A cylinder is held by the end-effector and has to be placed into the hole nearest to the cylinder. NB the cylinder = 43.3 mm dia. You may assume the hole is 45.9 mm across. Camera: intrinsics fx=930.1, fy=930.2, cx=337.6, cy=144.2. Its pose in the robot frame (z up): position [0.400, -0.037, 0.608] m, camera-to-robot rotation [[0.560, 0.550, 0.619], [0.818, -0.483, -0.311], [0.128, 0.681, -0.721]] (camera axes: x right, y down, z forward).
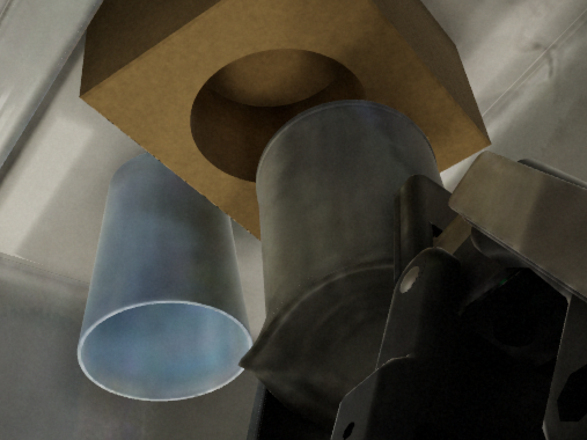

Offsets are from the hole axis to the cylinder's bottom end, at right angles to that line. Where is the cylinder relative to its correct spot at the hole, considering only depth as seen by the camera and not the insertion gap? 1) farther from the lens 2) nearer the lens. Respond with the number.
1

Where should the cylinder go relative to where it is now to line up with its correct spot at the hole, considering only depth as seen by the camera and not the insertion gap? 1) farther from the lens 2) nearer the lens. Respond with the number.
2

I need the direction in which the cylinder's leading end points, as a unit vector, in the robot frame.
[0.21, -0.11, -0.97]

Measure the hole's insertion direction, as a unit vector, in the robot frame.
[0.00, 0.00, -1.00]

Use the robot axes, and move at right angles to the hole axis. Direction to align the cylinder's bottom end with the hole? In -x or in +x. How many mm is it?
8.0 mm -x

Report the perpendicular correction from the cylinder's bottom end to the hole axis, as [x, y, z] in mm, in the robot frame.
[-8.0, -11.3, 0.0]

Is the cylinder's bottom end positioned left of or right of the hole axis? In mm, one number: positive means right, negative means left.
13.8

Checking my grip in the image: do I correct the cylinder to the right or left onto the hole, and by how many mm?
Left, 13.8 mm

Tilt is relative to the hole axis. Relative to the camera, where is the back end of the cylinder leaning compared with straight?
Toward the camera

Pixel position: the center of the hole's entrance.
(280, 120)

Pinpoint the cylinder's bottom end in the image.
(346, 180)

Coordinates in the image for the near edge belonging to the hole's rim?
(267, 50)

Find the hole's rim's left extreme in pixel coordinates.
(191, 134)

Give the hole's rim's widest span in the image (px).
180

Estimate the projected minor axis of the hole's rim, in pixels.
134

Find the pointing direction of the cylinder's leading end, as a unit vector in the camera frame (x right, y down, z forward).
[-0.10, -0.49, 0.86]

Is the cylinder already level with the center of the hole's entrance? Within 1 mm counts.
No

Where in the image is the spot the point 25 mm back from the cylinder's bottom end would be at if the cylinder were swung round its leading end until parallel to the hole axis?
(362, 260)
